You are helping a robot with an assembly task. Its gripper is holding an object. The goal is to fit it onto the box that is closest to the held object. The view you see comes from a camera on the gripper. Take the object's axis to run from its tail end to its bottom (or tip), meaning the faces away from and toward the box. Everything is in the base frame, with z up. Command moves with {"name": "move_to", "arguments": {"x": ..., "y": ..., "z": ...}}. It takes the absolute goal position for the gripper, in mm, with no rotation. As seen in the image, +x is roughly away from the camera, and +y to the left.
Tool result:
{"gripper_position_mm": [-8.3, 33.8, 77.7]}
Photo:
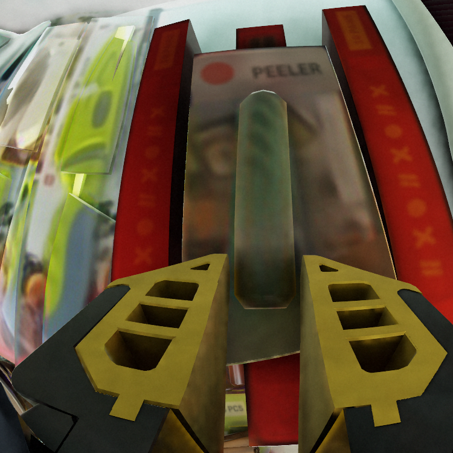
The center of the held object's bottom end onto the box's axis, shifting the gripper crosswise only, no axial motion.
{"name": "move_to", "arguments": {"x": -8.2, "y": 33.7, "z": 77.7}}

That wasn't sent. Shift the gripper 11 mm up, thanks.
{"name": "move_to", "arguments": {"x": -8.3, "y": 33.8, "z": 88.7}}
